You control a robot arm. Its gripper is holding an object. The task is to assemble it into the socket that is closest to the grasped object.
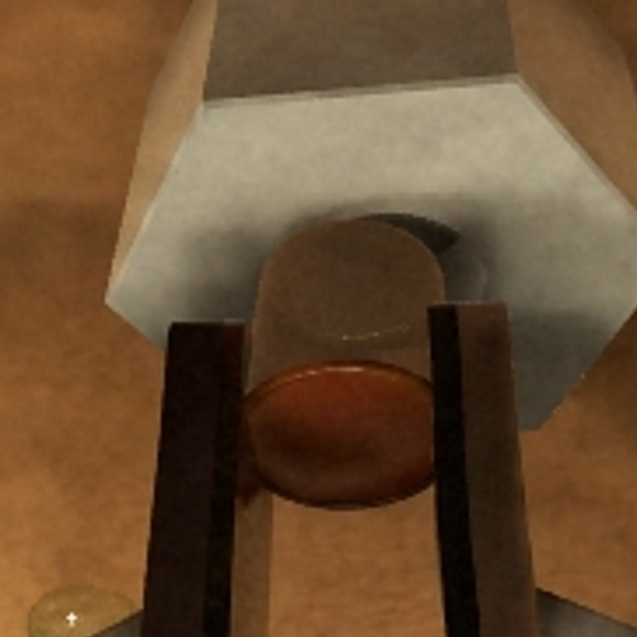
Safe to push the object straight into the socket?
Not yet. Move the object 3.6 mm right and 2.5 mm farther from the camera. Then slide it straight in.
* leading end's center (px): (351, 279)
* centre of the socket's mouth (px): (387, 284)
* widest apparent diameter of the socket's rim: 196 px
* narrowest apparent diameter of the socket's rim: 136 px
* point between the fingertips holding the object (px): (348, 356)
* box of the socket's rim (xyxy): [289, 213, 484, 350]
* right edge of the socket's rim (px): (486, 284)
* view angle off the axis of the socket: 47.6 deg
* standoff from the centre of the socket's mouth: 1.6 mm
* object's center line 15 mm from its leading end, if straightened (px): (349, 405)
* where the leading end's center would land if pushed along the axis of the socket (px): (352, 266)
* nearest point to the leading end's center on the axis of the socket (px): (387, 296)
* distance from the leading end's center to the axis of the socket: 4.4 mm
